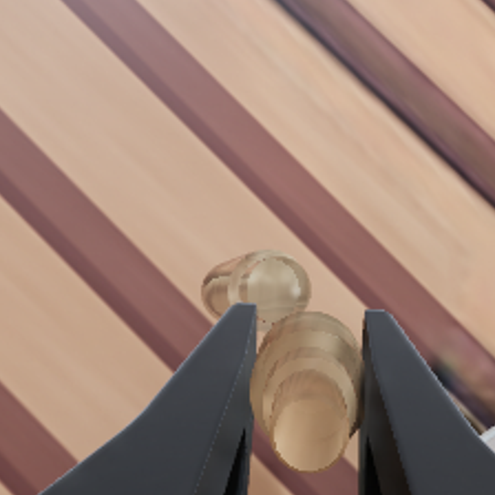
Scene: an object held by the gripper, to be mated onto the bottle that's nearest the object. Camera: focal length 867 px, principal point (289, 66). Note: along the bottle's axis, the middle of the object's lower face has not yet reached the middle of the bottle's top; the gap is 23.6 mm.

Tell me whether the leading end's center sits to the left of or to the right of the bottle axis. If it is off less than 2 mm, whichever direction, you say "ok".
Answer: ok
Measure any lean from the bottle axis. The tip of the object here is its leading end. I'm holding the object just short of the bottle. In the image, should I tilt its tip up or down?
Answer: Down
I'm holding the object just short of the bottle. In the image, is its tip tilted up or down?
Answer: Up
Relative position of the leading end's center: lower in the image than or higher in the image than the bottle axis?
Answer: lower
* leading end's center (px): (309, 365)
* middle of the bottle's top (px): (279, 290)
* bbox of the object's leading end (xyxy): [257, 311, 362, 420]
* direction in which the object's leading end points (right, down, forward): [0.03, 0.11, 0.99]
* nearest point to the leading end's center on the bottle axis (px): (307, 288)
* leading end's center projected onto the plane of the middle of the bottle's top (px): (280, 354)
